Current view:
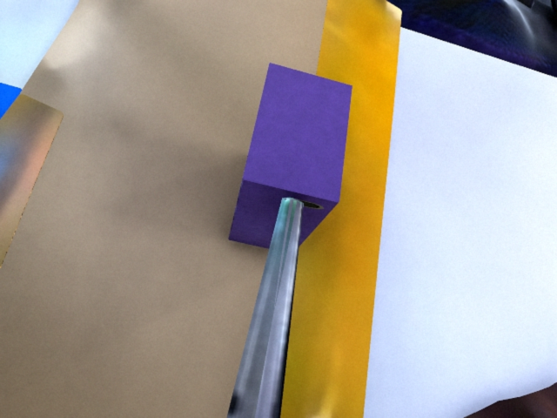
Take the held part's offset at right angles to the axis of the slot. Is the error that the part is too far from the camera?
No
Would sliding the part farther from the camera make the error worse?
No
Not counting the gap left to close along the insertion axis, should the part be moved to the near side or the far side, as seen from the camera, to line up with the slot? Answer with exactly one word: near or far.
far
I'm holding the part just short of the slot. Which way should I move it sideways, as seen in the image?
Right.
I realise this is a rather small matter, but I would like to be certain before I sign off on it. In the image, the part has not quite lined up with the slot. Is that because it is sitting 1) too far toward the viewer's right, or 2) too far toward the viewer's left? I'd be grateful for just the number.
2
